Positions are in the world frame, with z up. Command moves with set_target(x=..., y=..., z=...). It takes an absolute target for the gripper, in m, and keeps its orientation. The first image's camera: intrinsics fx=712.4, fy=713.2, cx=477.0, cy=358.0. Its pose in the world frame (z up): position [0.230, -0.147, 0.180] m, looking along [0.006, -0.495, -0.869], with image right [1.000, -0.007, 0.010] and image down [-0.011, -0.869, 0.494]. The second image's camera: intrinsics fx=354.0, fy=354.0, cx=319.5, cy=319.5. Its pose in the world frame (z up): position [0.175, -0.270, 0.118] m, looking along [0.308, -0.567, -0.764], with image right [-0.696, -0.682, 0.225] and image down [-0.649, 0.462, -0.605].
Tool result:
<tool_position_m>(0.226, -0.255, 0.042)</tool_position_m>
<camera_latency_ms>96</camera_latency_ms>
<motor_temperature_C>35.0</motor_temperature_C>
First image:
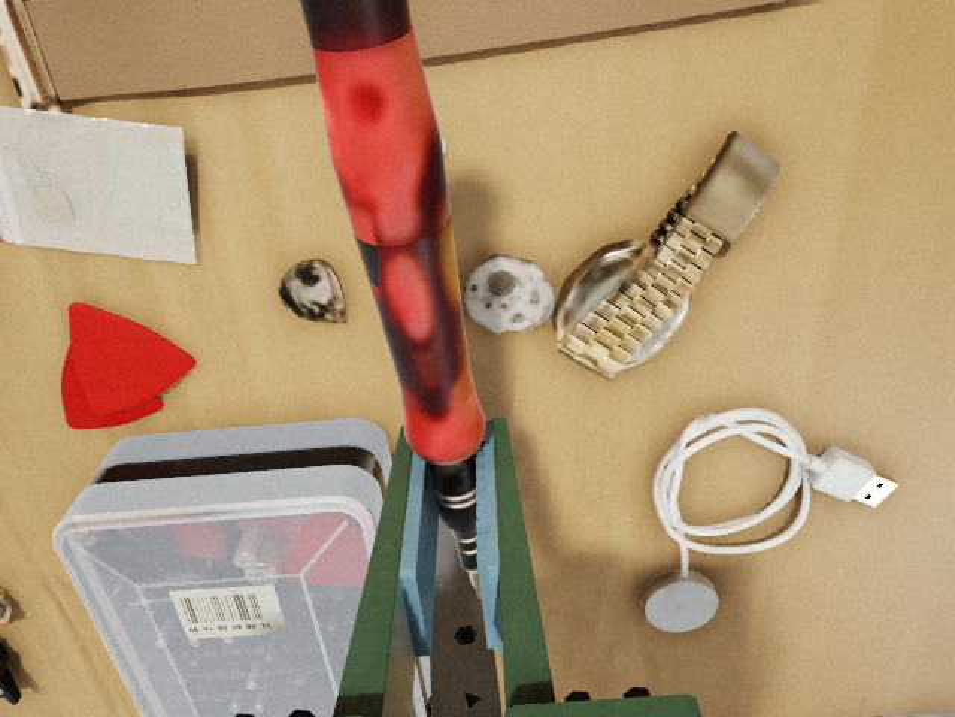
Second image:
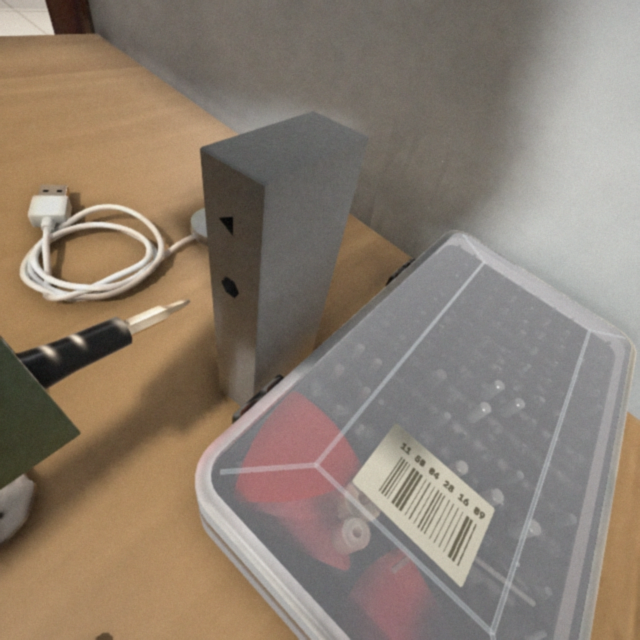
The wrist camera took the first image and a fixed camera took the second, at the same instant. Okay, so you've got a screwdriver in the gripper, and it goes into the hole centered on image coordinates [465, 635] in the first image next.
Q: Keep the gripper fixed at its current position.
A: set_target(x=0.226, y=-0.255, z=0.042)

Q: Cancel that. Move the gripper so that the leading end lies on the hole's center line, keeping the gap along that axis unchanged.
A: set_target(x=0.220, y=-0.256, z=0.046)
